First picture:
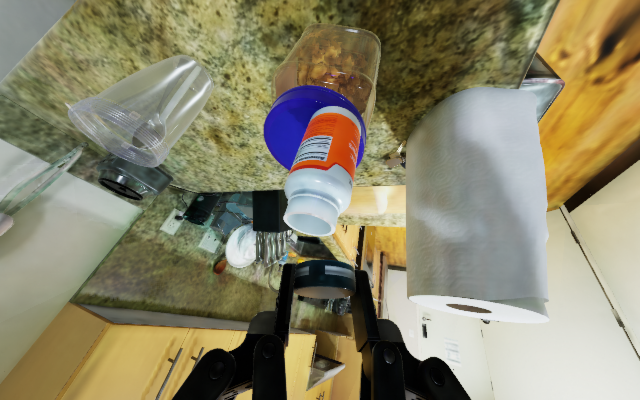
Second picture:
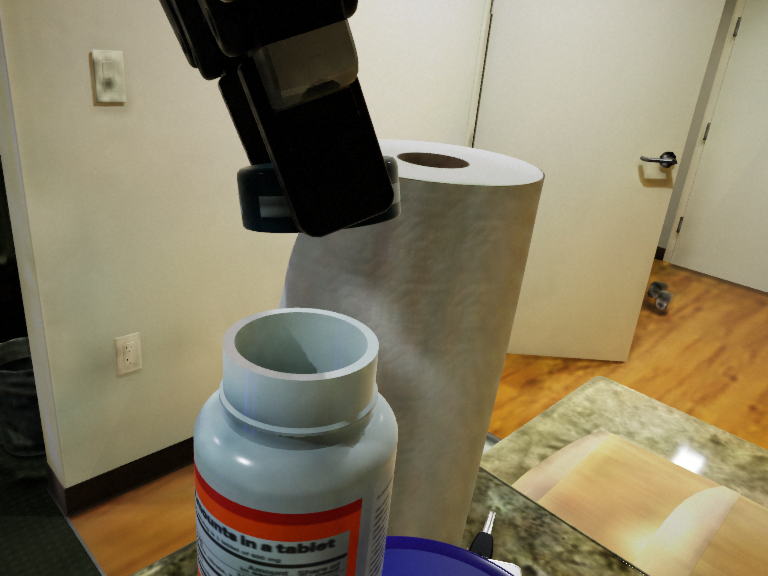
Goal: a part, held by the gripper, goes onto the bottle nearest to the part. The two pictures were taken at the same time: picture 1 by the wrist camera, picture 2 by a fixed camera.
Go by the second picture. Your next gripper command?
Tilt the part's back end 8° right and 8° closer to the camera, pivoting on its leading end. Move the part 3.5 mm left and 18.0 mm closer to the camera. Then push it straight on.
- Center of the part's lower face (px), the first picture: (324, 269)
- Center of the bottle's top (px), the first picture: (309, 225)
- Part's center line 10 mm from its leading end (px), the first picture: (323, 286)
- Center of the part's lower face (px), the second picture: (322, 219)
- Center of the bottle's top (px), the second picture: (302, 339)
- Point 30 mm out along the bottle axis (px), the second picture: (307, 216)
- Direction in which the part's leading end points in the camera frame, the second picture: [0.07, 0.96, 0.26]
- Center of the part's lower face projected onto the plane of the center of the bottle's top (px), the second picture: (317, 308)
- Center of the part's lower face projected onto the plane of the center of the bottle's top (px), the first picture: (331, 235)
